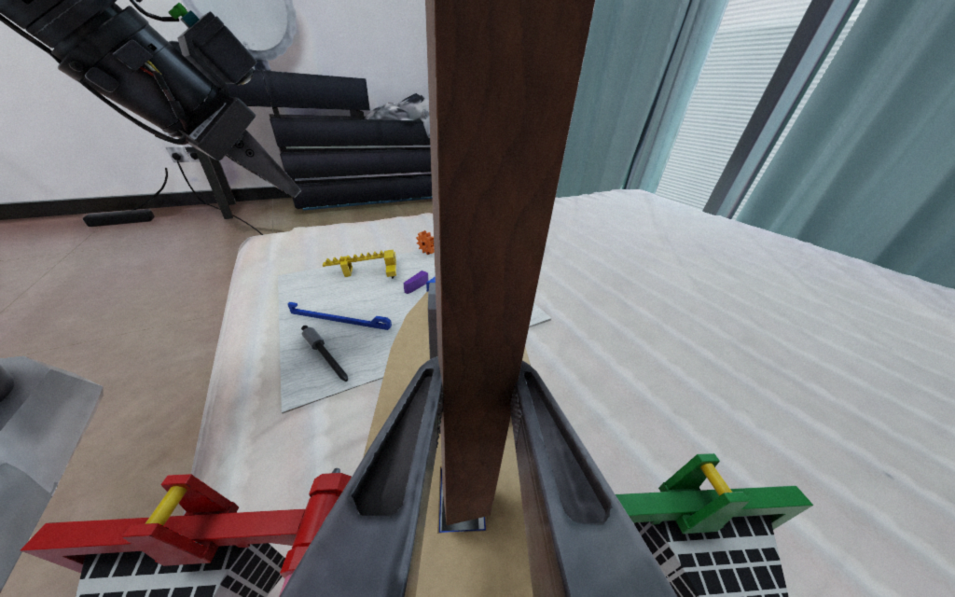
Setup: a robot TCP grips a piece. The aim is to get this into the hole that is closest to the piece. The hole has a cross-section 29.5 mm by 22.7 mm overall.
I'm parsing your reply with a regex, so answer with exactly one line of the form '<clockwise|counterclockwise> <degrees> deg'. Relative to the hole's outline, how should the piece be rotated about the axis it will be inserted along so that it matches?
clockwise 8 deg
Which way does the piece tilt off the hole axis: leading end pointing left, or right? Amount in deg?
0°
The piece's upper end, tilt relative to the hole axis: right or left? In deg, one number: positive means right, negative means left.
0
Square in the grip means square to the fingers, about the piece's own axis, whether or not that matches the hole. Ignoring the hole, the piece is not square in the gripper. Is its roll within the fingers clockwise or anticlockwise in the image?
Anticlockwise
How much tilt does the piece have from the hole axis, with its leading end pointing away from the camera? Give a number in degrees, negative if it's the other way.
0
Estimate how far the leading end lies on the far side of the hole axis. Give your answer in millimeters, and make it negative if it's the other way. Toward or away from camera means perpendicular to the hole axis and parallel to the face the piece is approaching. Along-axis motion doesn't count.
-3.4
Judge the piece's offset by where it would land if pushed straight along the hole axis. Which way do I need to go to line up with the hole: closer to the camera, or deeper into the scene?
Deeper into the scene.
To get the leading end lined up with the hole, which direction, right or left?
left
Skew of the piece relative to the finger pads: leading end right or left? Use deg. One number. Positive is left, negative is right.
0
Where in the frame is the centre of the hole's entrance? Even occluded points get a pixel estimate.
[462, 496]
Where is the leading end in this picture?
[464, 496]
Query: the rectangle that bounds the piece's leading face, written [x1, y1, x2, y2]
[441, 470, 490, 526]
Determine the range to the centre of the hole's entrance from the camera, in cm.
19.2 cm
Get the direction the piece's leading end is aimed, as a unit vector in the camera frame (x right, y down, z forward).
[-0.05, 0.82, 0.58]
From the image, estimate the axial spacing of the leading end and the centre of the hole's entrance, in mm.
8.4 mm
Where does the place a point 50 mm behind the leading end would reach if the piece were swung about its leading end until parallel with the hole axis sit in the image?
[469, 445]
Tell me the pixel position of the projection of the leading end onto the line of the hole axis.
[462, 489]
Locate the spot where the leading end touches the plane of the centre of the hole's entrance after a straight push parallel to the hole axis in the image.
[464, 503]
